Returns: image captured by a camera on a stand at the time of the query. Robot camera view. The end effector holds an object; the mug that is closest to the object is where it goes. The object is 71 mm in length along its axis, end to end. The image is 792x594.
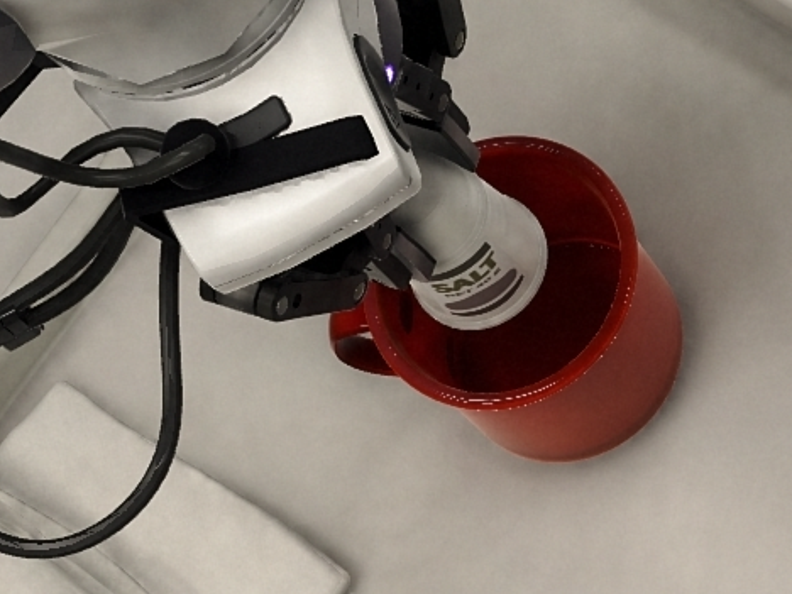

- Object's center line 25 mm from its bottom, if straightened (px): [454, 235]
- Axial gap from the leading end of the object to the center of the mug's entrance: 2.4 mm
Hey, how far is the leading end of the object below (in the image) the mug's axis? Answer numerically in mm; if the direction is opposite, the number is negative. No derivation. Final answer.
-2.0
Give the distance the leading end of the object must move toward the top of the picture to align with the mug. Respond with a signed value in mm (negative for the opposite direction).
-2.0
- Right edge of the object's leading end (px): [548, 253]
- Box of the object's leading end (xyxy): [411, 194, 547, 330]
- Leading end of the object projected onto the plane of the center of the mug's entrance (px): [481, 264]
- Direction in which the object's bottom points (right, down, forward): [0.34, 0.34, 0.88]
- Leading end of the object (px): [479, 262]
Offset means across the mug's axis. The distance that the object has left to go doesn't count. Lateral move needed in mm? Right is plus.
5.4 mm
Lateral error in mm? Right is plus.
-5.4 mm
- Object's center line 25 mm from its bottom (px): [453, 236]
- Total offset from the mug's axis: 5.7 mm
